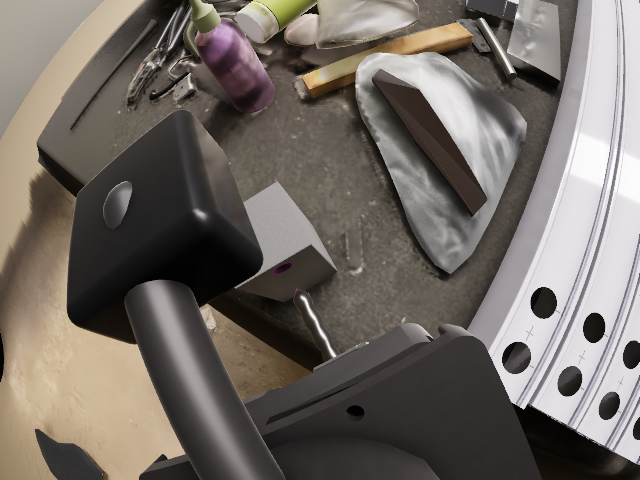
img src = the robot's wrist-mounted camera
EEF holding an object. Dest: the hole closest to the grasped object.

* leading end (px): (296, 288)
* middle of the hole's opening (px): (282, 268)
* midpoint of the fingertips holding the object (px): (348, 383)
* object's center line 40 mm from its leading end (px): (329, 351)
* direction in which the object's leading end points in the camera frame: [-0.46, -0.81, 0.36]
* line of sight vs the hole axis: 71°
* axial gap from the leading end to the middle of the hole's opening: 14 mm
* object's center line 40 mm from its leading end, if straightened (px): (329, 351)
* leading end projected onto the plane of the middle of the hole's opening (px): (285, 267)
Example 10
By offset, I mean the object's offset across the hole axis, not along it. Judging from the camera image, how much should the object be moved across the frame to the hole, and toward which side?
2 mm toward the left
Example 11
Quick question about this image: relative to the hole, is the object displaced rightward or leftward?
It's displaced rightward.
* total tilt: 1°
